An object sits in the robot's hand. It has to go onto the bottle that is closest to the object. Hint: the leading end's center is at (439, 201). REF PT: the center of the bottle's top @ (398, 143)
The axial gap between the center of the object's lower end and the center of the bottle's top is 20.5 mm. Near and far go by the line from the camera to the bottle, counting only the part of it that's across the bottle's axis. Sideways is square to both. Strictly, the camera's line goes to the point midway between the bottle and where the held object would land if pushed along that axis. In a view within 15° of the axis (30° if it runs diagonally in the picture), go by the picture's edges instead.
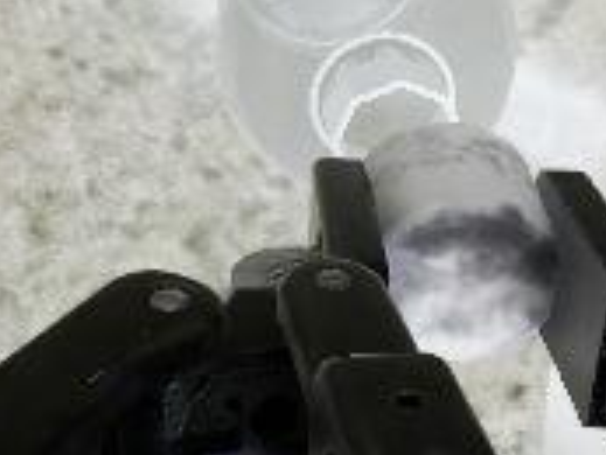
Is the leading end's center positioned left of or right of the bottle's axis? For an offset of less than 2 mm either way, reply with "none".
Right

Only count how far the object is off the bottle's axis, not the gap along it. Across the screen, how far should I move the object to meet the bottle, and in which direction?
2.9 mm to the left

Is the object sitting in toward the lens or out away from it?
out

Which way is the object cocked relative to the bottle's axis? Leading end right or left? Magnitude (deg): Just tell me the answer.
5° right

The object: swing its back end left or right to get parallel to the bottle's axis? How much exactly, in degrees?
5° right

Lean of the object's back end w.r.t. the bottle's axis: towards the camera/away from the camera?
Away

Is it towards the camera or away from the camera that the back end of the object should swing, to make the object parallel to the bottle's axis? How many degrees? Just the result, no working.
9° towards

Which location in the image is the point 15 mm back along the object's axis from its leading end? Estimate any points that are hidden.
(453, 260)

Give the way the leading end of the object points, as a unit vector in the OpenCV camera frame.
[0.06, -0.53, 0.84]

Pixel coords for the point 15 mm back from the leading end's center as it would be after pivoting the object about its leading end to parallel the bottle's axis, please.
(457, 245)

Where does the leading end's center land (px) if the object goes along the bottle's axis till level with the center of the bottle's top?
(419, 151)
